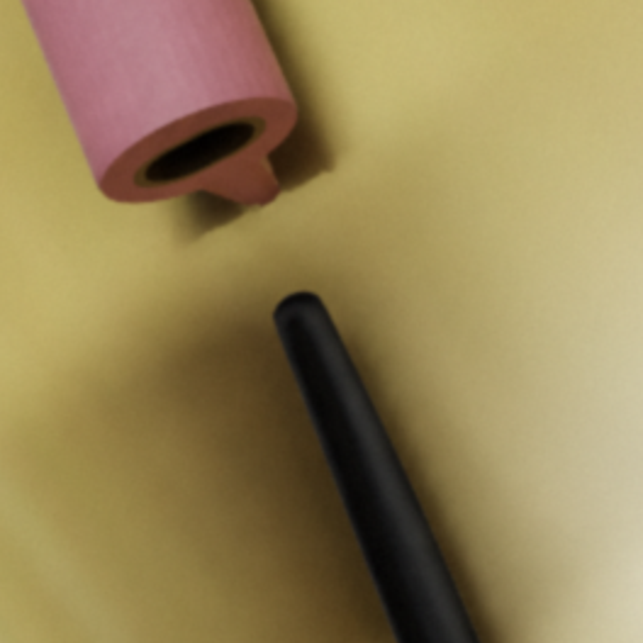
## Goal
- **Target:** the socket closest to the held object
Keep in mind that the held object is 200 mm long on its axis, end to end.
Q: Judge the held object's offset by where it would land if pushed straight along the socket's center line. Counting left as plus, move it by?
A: 2.4 mm

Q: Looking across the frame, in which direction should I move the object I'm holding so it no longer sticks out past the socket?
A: To the left.

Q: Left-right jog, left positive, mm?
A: 2.4 mm
